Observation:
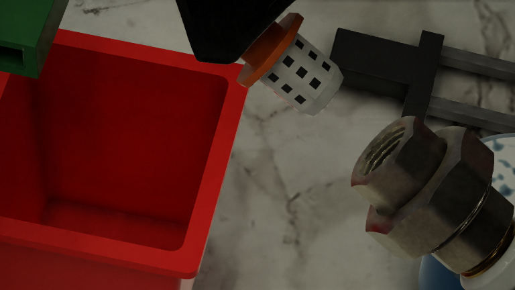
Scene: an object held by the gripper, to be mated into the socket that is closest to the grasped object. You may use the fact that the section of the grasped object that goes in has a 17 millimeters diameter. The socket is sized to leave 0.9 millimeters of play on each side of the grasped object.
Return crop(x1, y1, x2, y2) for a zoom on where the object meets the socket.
crop(270, 0, 510, 240)
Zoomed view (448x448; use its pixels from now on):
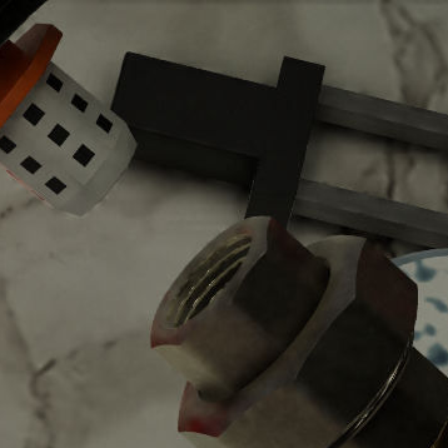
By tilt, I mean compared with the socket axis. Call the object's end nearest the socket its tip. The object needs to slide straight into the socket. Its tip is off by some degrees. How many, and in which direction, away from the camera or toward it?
2 degrees, toward the camera.
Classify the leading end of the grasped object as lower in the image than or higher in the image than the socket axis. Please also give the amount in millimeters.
1 mm higher
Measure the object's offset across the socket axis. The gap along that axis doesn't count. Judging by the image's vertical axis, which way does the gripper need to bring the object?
Down
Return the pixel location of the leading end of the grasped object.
(105, 180)
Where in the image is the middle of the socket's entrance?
(205, 278)
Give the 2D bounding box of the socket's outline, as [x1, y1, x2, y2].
[164, 231, 248, 326]
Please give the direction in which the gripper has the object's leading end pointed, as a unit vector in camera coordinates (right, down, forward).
[0.76, 0.61, 0.21]
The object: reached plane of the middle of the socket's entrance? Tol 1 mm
no
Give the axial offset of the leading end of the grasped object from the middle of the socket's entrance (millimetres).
22
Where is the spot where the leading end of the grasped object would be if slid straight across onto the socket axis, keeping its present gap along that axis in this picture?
(102, 187)
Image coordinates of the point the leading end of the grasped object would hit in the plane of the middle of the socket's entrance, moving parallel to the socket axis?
(209, 271)
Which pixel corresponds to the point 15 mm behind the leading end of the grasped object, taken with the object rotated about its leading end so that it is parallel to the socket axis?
(35, 117)
